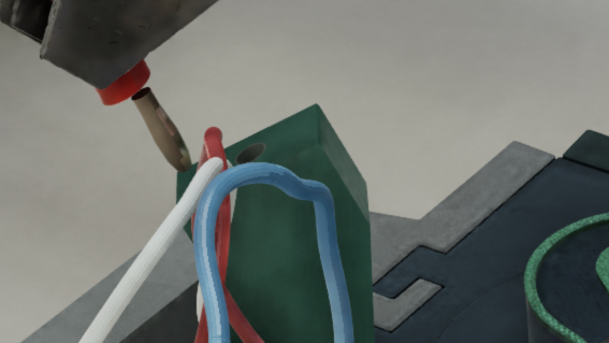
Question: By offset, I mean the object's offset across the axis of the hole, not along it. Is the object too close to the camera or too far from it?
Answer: Too close

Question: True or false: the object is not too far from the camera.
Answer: True

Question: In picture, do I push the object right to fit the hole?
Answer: Yes

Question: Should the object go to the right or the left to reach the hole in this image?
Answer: The right

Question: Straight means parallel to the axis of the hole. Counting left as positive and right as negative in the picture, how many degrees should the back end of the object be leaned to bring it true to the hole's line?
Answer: 2.8°

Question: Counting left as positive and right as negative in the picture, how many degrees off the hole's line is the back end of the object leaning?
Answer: -2.8°

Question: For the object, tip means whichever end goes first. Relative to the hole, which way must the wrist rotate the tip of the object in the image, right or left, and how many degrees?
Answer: Right, 2.8 degrees
